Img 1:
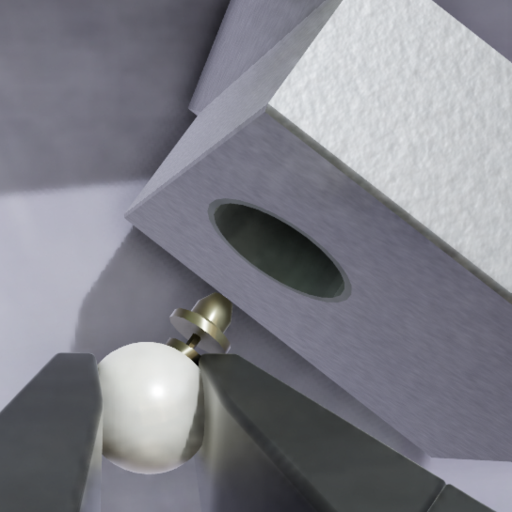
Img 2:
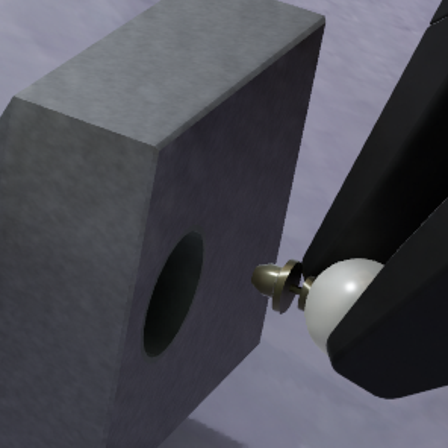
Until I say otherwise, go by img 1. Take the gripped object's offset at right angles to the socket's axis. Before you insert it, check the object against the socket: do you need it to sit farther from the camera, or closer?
Farther
